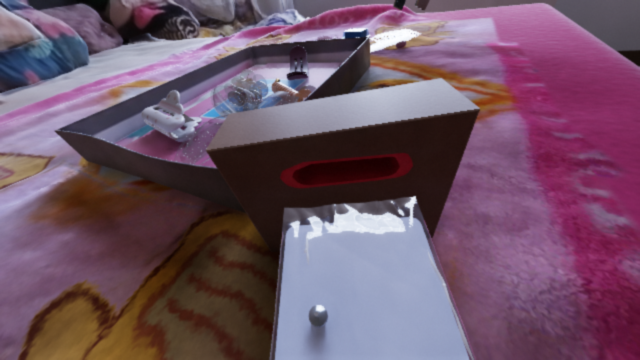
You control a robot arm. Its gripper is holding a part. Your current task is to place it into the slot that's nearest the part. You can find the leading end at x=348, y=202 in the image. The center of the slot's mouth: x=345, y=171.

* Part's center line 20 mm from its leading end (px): x=356, y=274
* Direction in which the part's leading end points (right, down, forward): [-0.01, -0.77, 0.64]
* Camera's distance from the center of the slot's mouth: 8.4 cm
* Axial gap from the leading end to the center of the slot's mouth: 21.8 mm
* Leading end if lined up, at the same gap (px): x=352, y=216
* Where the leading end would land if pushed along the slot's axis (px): x=341, y=157
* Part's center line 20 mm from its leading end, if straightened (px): x=358, y=270
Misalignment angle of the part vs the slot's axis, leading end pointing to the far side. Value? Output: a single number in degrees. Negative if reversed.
-7
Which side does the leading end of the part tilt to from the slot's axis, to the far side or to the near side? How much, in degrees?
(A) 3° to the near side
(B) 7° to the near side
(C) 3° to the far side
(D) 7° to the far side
B
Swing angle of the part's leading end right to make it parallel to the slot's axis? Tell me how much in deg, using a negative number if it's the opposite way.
-1
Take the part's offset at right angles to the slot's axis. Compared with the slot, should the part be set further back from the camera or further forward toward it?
Further back
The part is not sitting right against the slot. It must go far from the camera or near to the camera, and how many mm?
Far from the camera, by 7.1 mm.
